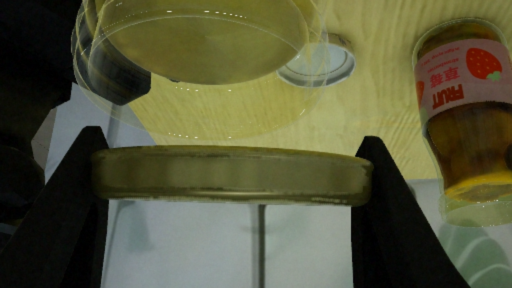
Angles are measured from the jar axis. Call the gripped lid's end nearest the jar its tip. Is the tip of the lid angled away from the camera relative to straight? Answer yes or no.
no
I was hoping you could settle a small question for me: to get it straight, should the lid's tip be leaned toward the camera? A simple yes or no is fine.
No
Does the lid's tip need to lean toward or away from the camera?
It needs to lean away from the camera.
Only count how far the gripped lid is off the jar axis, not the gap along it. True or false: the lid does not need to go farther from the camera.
True
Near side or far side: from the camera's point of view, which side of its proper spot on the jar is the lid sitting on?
Far side
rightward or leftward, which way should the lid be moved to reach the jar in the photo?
leftward
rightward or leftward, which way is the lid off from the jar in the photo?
rightward
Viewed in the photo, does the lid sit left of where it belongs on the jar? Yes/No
No
